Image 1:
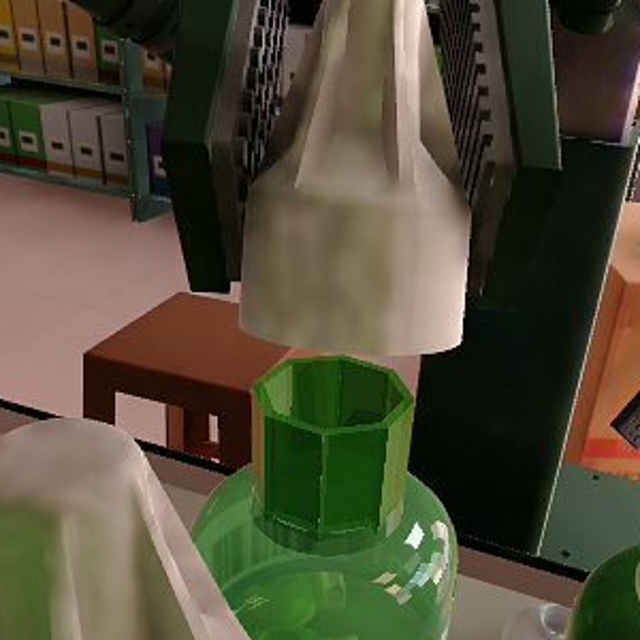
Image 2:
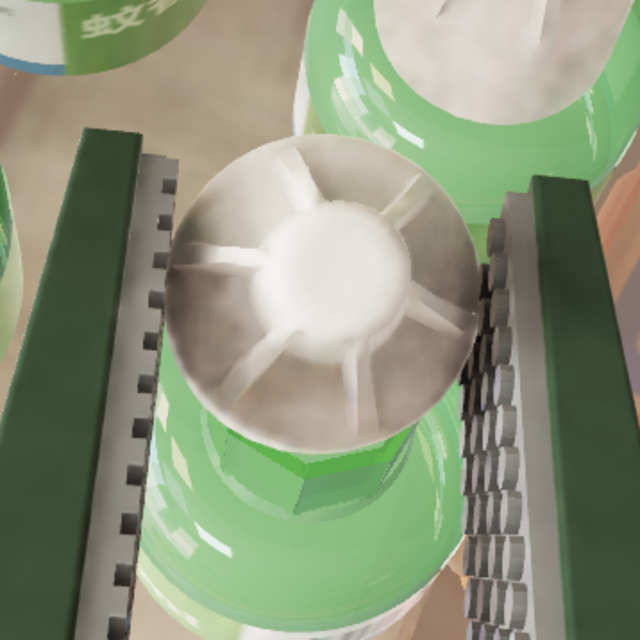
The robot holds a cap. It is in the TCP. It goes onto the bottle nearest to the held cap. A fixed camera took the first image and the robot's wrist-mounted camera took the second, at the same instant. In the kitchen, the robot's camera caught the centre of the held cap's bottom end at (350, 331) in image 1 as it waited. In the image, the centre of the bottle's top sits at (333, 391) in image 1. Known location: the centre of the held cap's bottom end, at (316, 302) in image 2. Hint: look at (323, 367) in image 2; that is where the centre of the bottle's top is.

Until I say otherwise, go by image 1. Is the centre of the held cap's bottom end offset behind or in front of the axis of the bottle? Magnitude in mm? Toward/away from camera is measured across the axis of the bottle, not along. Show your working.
Image 1: lower end at (350, 331), bottle at (333, 391)
Image 2: lower end at (316, 302), bottle at (323, 367)
Let g be the gap along the axis, d the offset away from image 1's camera, and s the offset to the right in image 1
s ≈ 1.7 mm
In image 1 it looks 7.4 mm out along the axis: 0.87 g + 0.5 d - 0.01 s = 7.4
In image 2 it looks 5.4 mm out along the axis: 0.28 g - 0.94 d - 0.18 s = 5.4
Solving: g = 10.3 mm, d = -3.0 mm
Final answer: 3.0 mm in front

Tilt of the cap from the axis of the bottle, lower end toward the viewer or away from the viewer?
toward

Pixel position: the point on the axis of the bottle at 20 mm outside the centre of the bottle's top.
(341, 246)

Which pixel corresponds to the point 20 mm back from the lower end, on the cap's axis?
(362, 162)

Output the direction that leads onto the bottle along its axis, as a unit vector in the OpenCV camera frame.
[-0.09, 0.87, 0.49]

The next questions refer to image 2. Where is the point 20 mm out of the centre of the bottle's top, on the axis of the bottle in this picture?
(341, 304)

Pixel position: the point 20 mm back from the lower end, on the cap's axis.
(327, 288)

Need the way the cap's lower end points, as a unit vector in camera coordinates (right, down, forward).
[-0.12, 0.10, 0.99]

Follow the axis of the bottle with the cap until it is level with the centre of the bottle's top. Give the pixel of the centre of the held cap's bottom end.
(307, 334)

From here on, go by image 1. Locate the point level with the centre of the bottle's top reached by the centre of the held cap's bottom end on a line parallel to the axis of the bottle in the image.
(346, 403)

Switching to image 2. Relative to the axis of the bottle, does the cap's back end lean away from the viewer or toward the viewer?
toward

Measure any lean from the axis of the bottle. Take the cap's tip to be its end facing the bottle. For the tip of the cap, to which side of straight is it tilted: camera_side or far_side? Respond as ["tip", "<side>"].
["tip", "far_side"]
